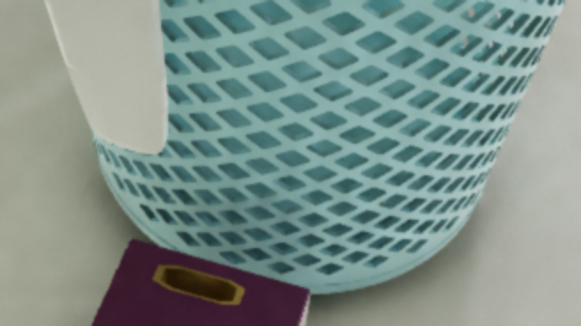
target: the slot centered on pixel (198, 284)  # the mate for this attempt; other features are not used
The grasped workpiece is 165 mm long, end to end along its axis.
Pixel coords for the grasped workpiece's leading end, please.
(132, 143)

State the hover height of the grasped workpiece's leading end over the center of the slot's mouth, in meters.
0.0327 m

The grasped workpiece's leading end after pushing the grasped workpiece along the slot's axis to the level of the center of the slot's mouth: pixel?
(145, 278)

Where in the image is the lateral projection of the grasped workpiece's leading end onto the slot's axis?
(196, 152)

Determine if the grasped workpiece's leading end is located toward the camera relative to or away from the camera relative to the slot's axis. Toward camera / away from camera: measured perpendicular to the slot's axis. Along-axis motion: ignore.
away

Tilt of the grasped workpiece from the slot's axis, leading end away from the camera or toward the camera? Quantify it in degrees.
away, 10°

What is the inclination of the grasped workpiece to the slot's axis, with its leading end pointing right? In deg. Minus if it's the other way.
3

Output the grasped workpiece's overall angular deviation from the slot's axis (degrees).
10°
